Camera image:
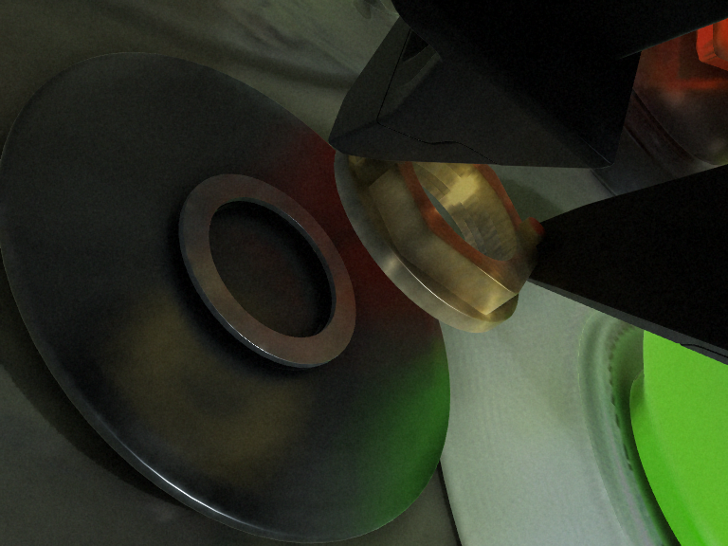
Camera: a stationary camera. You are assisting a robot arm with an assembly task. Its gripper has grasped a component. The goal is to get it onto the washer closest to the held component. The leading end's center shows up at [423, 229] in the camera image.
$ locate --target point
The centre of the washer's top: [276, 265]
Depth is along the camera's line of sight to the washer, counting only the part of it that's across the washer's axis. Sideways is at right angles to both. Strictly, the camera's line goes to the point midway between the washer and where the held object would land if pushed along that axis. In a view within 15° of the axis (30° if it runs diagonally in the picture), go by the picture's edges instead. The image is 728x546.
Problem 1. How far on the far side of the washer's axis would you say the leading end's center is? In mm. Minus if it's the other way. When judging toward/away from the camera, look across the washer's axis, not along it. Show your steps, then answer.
Leading end at [423, 229], washer at [276, 265]
Gap along the axis ≈ 29.4 mm
Pushed straight on, it lands at [322, 302]
Its miss has a component of 14.7 px to the far side
Scale that way ≈ 2.88 px/mm
Offset = 14.7 / 2.88 = 5.1 mm
Answer: 5.1
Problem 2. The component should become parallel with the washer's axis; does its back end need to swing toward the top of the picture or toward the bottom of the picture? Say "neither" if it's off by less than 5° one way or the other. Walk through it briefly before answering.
Leading end at [423, 229]
10 mm back along its center line: [461, 199]
If it were straight, that would be at [462, 201]
The difference has a component of 2.5 px toward the top of the picture
At about 5.39 px/mm, that's 2.5 / 5.39 = 0.5 mm
Its back end leans asin(0.5 / 10) = 3° that way, so its leading end points toward the bottom of the picture
Answer: neither
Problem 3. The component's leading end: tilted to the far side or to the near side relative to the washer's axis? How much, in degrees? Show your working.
Leading end at [423, 229]
10 mm back along its center line: [461, 199]
If it were straight, that would be at [462, 201]
The difference has a component of 1.0 px to the far side
At about 2.25 px/mm, that's 1.0 / 2.25 = 0.4 mm
Its back end leans asin(0.4 / 10) = 2° that way, so its leading end points to the near side
Answer: 2° to the near side
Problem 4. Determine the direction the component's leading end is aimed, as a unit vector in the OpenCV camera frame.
[-0.67, 0.54, 0.51]
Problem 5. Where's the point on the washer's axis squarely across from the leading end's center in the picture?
[375, 186]
